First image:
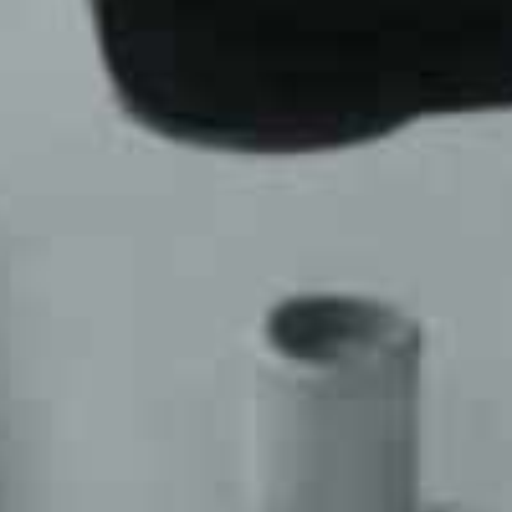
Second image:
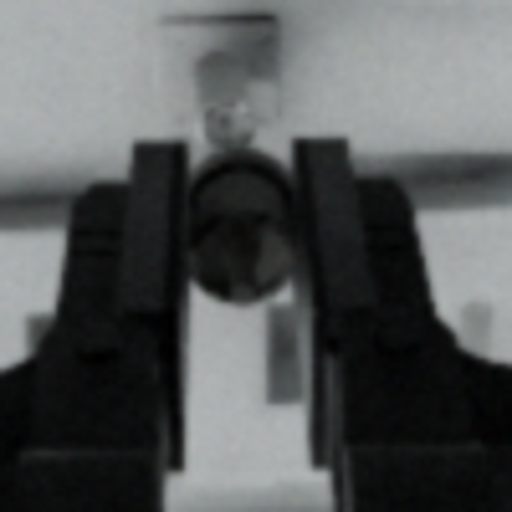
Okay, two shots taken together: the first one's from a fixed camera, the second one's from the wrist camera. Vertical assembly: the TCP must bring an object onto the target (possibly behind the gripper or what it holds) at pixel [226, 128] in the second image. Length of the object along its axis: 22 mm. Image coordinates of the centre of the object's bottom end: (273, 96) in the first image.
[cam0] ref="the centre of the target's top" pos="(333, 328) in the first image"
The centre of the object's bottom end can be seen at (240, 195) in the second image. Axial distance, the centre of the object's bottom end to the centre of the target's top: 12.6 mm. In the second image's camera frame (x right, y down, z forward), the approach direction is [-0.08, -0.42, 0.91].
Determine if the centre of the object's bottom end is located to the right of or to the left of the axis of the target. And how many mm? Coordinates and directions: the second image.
Right, 0.3 mm
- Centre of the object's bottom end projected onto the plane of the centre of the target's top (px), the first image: (271, 339)
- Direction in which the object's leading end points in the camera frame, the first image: [-0.01, 0.93, 0.37]
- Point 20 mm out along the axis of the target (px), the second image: (239, 205)
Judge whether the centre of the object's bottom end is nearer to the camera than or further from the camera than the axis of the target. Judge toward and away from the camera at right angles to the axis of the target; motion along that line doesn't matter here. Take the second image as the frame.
Further
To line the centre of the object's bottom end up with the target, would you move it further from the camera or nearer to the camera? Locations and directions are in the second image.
Nearer
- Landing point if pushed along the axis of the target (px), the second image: (232, 147)
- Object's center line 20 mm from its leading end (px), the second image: (242, 284)
